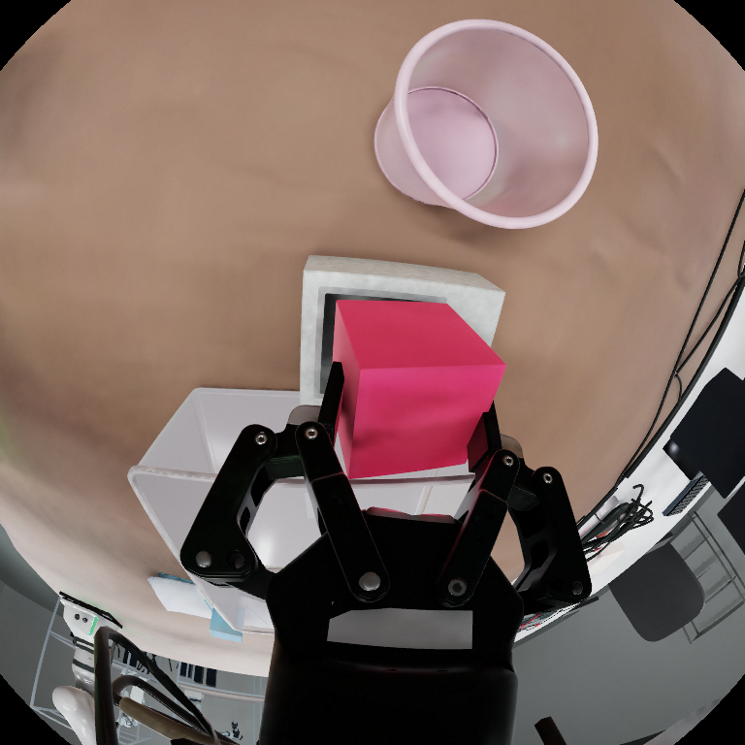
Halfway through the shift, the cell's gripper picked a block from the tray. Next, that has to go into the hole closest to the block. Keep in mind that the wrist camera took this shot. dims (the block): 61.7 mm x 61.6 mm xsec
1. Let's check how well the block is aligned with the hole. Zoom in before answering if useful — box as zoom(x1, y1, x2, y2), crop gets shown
zoom(240, 240, 520, 520)
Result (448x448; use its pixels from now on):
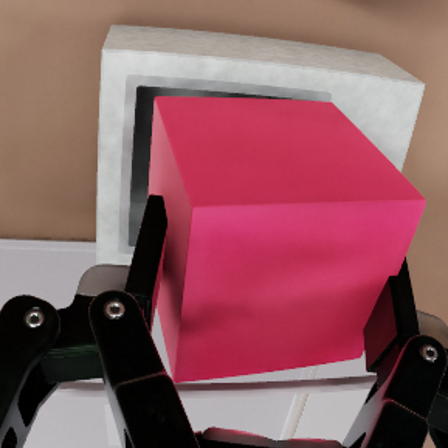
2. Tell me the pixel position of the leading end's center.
(235, 178)
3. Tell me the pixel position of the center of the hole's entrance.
(219, 176)
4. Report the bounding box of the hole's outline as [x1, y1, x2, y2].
[127, 85, 320, 252]
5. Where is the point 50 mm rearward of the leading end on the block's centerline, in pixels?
(281, 271)
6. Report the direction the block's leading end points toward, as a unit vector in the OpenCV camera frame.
[-0.22, -0.57, 0.79]
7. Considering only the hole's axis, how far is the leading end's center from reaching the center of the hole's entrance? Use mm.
7 mm
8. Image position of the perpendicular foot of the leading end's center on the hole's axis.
(222, 185)
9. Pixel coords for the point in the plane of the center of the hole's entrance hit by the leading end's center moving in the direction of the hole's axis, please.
(232, 169)
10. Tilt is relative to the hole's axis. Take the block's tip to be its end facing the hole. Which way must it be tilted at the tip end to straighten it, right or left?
right
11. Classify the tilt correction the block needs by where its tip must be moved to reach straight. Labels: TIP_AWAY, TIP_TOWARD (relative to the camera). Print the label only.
TIP_AWAY
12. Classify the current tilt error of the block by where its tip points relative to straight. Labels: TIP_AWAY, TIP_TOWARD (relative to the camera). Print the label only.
TIP_TOWARD
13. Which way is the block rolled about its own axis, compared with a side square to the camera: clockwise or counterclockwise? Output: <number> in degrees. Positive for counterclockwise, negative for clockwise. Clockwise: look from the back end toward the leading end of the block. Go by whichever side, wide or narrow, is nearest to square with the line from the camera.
-30
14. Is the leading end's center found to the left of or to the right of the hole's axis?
right
